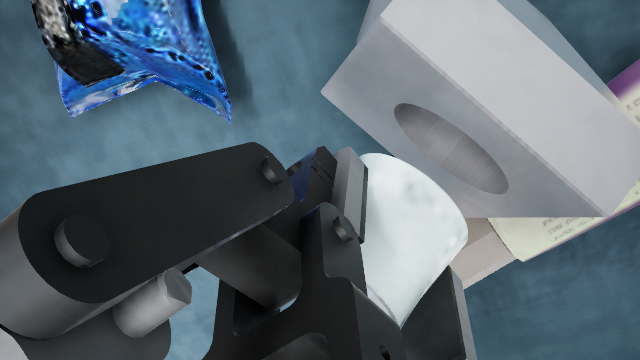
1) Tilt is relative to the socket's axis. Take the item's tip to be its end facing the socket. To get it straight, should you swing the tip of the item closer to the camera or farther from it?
closer
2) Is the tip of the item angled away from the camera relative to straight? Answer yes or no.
yes
